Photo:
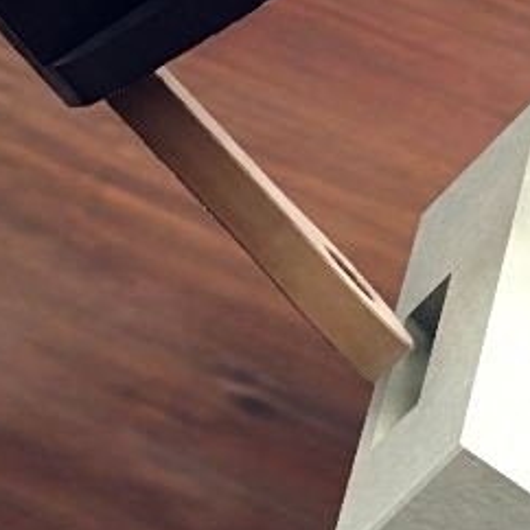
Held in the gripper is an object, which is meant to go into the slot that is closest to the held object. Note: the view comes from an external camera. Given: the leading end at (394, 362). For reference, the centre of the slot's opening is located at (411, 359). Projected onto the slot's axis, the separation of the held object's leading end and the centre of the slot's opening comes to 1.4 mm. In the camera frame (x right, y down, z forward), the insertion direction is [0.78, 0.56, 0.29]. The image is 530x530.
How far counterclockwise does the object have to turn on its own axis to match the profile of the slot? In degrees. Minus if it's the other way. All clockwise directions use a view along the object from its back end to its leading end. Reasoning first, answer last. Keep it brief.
Across its leading end, its midline runs from (374, 380) to (415, 343)
Matched to the slot, that would run from (375, 375) to (414, 348)
So it's rolled about 27° counterclockwise
=> -27

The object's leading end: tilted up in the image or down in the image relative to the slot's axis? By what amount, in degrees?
Down, 12 deg

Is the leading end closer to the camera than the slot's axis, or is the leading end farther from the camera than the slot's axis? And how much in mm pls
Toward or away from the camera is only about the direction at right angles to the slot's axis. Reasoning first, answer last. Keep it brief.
Leading end at (394, 362), slot at (411, 359)
Gap along the axis ≈ 1.4 mm
Pushed straight in, it lands at (403, 368)
Its miss has a component of 1.7 px farther from the camera
Scale that way ≈ 2.04 px/mm
Offset = 1.7 / 2.04 = 0.8 mm
=> Farther, 0.8 mm
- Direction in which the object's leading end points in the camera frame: [0.65, 0.71, 0.27]
